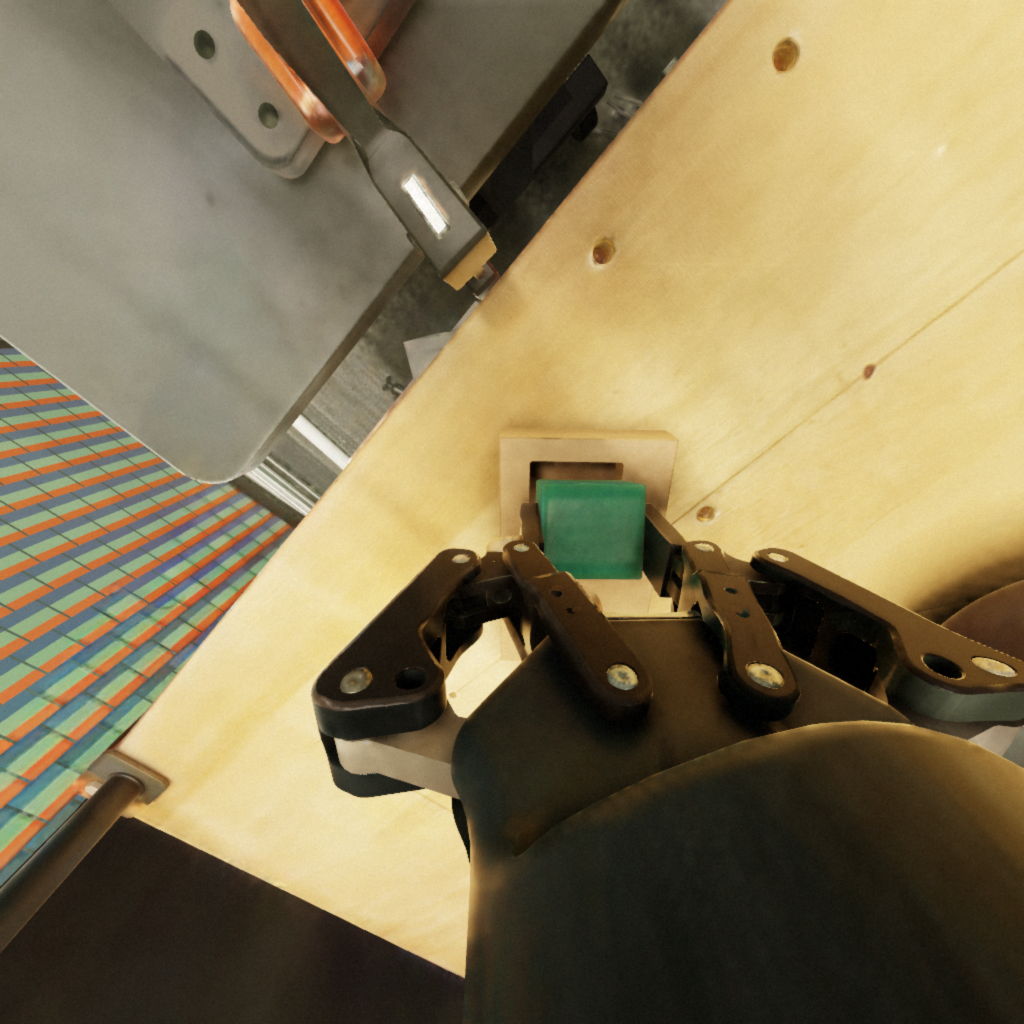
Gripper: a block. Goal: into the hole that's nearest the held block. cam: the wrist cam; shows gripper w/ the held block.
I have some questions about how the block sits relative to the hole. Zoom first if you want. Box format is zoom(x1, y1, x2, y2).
zoom(500, 450, 680, 630)
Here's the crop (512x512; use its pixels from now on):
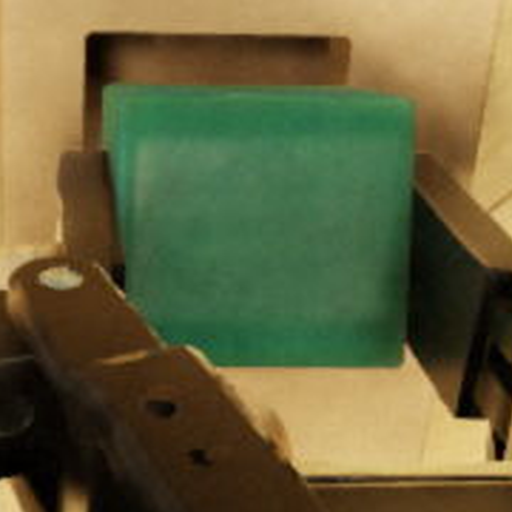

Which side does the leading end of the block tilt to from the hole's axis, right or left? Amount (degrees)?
9° left

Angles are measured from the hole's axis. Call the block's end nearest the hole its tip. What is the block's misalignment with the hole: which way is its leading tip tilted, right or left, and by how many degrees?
Left, 9 degrees

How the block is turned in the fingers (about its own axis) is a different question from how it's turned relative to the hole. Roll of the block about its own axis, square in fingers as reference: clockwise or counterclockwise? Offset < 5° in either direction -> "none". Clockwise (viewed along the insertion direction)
none

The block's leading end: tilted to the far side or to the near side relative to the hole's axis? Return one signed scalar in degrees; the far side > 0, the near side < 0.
+15

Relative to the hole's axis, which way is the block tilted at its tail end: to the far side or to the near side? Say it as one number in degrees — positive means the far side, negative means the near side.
-15

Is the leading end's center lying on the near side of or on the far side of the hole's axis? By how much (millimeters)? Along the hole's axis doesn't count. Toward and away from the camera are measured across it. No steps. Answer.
4.8 mm to the far side

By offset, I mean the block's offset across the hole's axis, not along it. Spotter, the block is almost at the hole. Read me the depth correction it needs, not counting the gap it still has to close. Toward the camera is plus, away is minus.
+4.8 mm

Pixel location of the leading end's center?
[226, 203]

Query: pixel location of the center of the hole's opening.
[209, 149]

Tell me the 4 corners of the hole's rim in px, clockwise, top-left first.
[85, 31], [353, 36], [325, 259], [79, 253]

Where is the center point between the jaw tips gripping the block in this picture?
[236, 204]

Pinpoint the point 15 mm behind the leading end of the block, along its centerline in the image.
[247, 219]

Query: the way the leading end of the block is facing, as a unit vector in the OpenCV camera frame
[-0.03, -0.12, 0.99]

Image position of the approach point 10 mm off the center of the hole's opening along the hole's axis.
[216, 174]

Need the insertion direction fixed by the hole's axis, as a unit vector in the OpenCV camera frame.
[0.04, -0.40, 0.91]

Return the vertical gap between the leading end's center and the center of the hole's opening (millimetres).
11.1

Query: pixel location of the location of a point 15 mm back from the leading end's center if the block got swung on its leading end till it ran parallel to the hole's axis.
[238, 248]

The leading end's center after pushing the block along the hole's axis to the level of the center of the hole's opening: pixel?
[219, 175]
